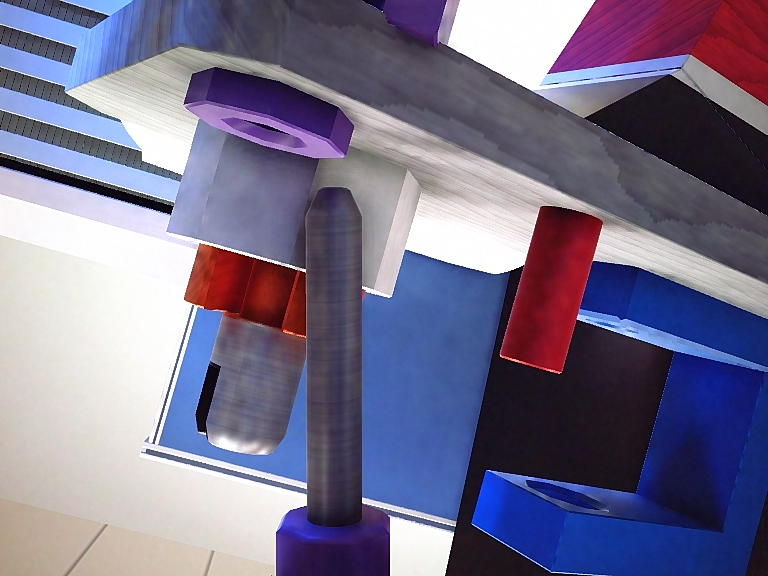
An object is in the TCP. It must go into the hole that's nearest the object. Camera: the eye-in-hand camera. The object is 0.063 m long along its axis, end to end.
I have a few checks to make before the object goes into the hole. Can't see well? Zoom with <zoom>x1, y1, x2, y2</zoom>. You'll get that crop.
<zoom>150, 90, 510, 450</zoom>
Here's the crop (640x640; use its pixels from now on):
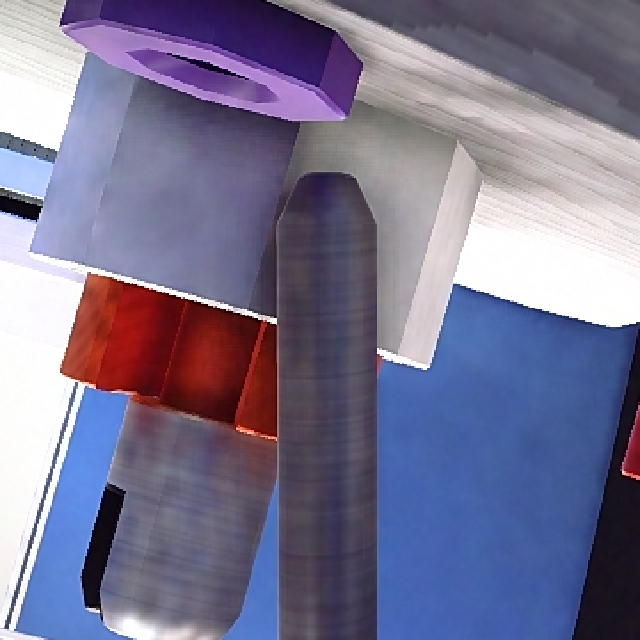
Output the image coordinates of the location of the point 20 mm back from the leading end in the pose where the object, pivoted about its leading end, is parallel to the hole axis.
(248, 452)
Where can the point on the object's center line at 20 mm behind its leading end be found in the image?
(327, 461)
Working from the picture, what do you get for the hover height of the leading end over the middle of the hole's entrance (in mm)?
3.3
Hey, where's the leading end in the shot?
(327, 174)
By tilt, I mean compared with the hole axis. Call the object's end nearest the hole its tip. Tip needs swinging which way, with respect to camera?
Away from the camera.
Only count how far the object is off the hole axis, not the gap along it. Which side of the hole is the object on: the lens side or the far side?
the far side
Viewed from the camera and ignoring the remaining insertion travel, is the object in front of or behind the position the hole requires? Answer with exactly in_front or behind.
behind
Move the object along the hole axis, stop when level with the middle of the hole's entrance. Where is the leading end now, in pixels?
(339, 129)
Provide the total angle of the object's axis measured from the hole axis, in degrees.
16
